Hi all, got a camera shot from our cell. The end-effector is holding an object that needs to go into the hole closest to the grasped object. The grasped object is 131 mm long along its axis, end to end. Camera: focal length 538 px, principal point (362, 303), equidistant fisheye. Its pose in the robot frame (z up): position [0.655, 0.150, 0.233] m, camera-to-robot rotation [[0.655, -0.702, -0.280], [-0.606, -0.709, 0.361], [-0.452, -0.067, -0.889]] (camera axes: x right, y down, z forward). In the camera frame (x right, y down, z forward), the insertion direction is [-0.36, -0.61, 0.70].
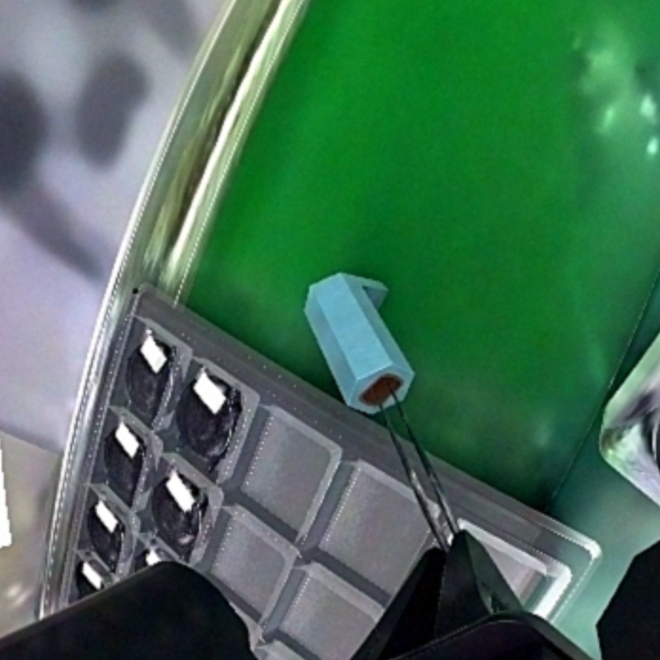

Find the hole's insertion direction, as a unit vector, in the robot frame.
[0.00, 0.91, -0.42]

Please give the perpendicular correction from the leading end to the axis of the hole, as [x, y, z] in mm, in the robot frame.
[-2.3, -1.4, -3.1]

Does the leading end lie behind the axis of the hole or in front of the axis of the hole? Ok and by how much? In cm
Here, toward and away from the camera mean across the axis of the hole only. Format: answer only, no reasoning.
In front, 0.4 cm

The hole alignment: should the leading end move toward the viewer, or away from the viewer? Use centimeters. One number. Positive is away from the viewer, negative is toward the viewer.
0.4

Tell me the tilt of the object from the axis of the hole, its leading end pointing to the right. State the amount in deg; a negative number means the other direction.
3

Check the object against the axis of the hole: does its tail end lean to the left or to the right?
Left

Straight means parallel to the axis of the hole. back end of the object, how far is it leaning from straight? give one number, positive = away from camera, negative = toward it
+5°

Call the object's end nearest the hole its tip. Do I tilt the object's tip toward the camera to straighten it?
No.
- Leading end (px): (381, 386)
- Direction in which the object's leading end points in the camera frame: [-0.33, -0.69, 0.65]
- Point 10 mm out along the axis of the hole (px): (392, 410)
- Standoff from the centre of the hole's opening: 0.1 cm
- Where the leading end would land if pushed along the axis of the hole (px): (379, 384)
